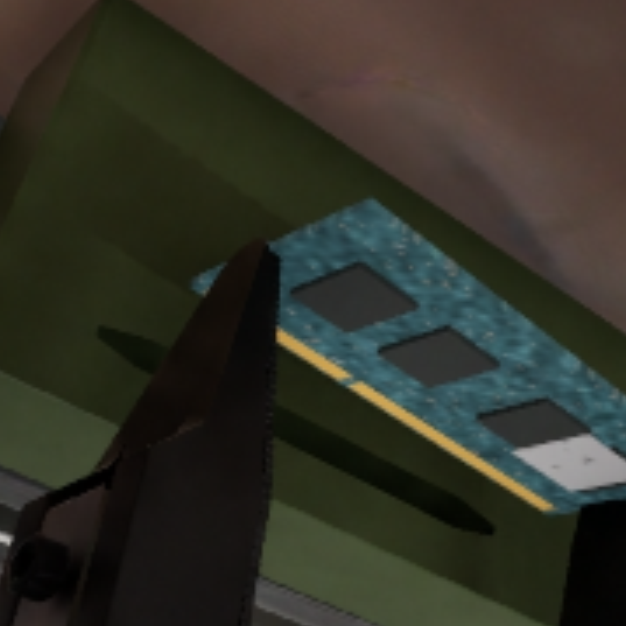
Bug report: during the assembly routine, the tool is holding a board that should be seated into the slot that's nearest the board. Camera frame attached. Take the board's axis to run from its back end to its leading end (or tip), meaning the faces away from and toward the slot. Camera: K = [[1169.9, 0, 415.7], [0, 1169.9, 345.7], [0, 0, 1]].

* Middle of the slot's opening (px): [316, 441]
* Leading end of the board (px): [391, 411]
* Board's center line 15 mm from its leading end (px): [477, 388]
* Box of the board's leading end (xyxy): [188, 278, 549, 515]
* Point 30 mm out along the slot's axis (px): [459, 389]
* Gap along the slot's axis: 15 mm
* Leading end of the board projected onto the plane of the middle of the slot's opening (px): [326, 435]
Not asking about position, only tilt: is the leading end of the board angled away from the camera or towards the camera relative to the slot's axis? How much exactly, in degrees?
5.1° towards
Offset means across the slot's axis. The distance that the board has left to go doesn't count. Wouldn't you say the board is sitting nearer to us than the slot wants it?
No
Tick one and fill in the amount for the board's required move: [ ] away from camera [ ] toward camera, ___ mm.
Toward camera, 2 mm
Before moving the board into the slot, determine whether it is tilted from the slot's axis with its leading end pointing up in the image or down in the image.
Up
